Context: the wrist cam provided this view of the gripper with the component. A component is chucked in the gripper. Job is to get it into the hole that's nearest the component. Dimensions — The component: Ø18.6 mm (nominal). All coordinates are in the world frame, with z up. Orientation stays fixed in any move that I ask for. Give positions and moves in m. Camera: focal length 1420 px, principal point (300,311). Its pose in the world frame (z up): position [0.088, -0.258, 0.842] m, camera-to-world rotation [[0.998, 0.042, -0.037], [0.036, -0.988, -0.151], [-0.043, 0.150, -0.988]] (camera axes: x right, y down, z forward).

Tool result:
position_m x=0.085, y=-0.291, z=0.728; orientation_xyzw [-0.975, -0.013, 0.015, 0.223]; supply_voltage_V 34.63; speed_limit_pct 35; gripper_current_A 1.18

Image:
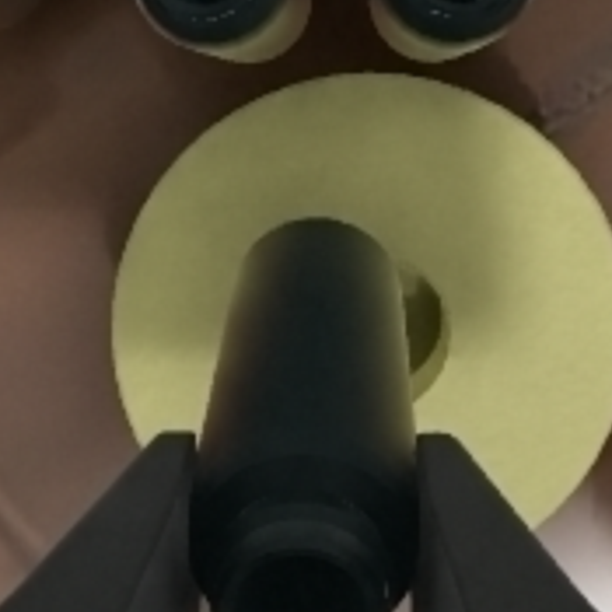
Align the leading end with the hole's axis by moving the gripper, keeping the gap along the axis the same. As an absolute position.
x=0.091, y=-0.300, z=0.728
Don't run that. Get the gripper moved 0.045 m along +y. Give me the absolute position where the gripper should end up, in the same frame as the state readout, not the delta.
x=0.085, y=-0.246, z=0.728
